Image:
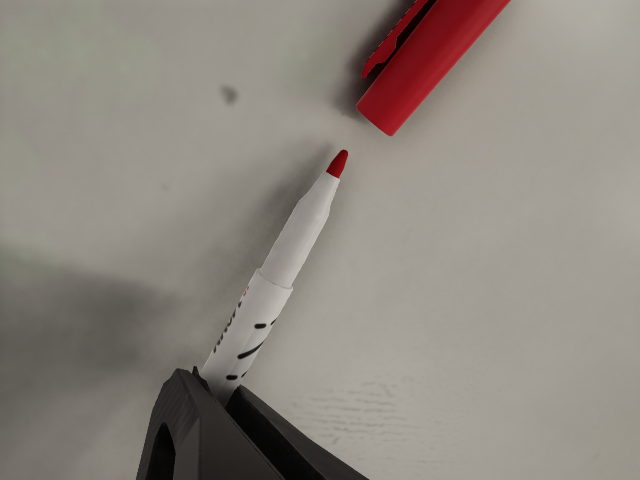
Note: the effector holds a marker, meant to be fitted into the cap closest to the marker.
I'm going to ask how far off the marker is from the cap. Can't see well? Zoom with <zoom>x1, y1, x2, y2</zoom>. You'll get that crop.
<zoom>250, 70, 430, 250</zoom>
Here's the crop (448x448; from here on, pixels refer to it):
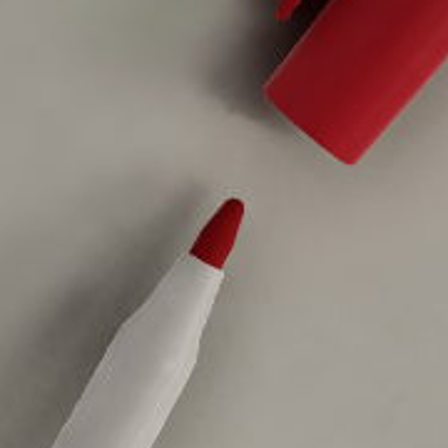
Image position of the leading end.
(239, 198)
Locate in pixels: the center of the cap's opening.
(307, 129)
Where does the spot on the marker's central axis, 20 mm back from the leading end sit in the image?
(137, 384)
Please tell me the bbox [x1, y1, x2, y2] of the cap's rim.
[267, 95, 346, 162]
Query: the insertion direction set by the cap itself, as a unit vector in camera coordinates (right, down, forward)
[0.62, -0.73, -0.28]
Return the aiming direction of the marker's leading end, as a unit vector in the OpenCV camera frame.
[0.48, -0.86, -0.16]
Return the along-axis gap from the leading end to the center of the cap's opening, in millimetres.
9.0 mm
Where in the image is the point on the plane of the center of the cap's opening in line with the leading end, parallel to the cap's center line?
(301, 122)
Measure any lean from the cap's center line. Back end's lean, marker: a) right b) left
a
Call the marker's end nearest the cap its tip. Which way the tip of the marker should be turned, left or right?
It should be turned to the right.
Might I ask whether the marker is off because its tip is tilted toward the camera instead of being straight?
No
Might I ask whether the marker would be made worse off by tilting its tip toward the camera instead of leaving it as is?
No
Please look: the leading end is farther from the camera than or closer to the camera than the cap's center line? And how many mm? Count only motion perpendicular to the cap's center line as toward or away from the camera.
Hard to tell from this view: probably between 2.0 mm closer and 11.0 mm farther. I'd look again from closer, or from another side.
